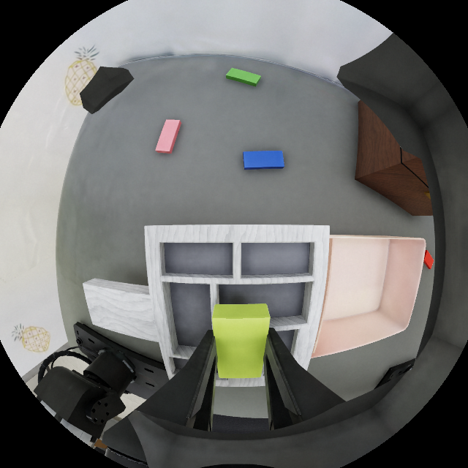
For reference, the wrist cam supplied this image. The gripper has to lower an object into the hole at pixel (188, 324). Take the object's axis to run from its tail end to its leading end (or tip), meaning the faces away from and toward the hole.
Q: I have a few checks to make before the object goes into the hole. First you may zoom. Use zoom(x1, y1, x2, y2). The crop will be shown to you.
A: zoom(80, 190, 350, 460)
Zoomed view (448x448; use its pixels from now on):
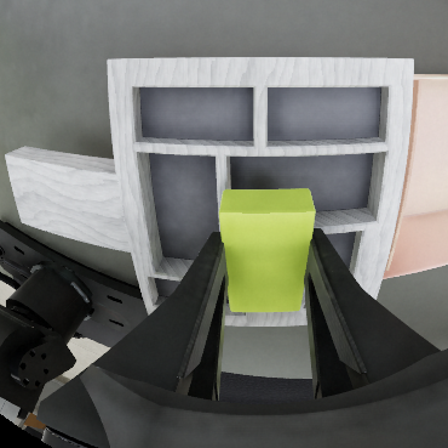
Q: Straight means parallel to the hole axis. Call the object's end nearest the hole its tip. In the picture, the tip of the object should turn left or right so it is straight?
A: right
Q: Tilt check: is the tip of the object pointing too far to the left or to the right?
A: left
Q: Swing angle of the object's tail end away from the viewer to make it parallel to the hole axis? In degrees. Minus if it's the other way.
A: -9
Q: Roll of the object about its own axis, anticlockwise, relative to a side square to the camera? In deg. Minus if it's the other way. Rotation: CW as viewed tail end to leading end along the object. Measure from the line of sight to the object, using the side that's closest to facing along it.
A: -1
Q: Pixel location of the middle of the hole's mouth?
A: (180, 223)
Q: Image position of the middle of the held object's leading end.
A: (265, 247)
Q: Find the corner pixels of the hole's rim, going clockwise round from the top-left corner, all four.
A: (134, 151), (216, 156), (223, 280), (153, 272)
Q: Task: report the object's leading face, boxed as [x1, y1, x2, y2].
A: [222, 186, 310, 289]
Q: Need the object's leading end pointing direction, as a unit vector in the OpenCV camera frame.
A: [0.01, -0.22, 0.98]
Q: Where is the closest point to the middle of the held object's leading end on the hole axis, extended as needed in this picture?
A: (175, 233)
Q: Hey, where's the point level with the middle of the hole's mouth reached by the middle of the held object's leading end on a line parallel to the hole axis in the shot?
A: (265, 237)
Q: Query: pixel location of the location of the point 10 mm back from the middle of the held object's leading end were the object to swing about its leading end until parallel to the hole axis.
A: (266, 264)
